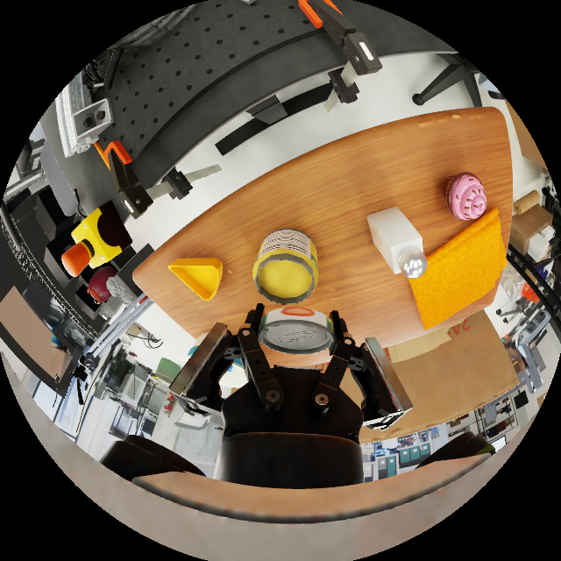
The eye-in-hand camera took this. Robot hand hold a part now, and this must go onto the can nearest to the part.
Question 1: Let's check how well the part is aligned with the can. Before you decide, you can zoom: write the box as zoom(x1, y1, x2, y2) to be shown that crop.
zoom(220, 230, 360, 370)
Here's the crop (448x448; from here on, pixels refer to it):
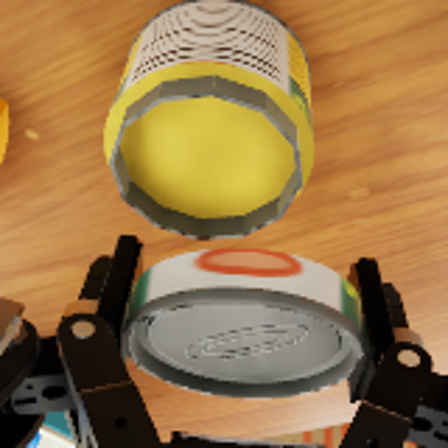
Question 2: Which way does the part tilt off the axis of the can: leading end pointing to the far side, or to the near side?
Near side
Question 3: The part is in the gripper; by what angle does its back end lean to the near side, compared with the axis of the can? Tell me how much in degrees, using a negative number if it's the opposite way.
-9
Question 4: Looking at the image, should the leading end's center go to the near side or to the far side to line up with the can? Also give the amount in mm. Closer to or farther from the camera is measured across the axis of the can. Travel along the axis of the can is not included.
Near side, 20.9 mm
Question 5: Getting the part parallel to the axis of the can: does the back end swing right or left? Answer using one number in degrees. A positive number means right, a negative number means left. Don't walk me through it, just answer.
0
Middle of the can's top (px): (205, 173)
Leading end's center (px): (245, 311)
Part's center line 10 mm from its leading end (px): (243, 344)
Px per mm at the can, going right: 3.5
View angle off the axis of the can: 41°
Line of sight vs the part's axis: 62°
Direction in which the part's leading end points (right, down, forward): [0.11, -0.75, 0.65]
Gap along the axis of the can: 31.6 mm
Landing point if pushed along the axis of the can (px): (250, 229)
